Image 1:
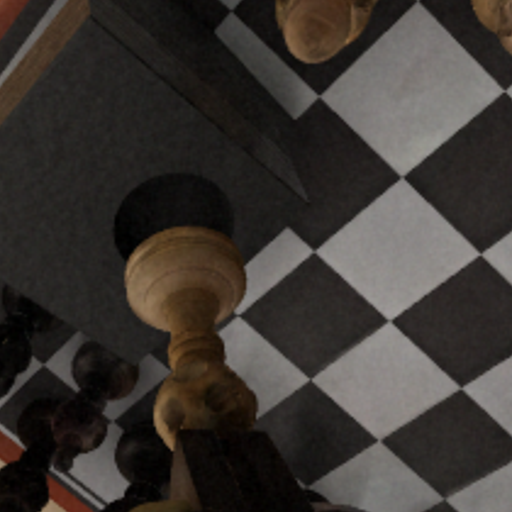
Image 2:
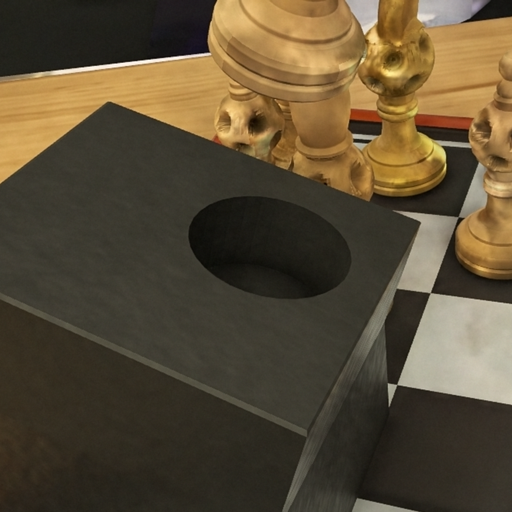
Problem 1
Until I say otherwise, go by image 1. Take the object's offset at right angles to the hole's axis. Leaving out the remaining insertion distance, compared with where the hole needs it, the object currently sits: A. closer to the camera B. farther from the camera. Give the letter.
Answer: A
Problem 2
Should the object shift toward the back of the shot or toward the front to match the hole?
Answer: Toward the back
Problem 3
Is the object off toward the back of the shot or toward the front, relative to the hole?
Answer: Toward the front
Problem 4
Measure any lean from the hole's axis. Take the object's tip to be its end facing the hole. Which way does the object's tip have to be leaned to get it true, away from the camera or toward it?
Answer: Away
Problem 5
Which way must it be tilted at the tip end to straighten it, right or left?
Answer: left
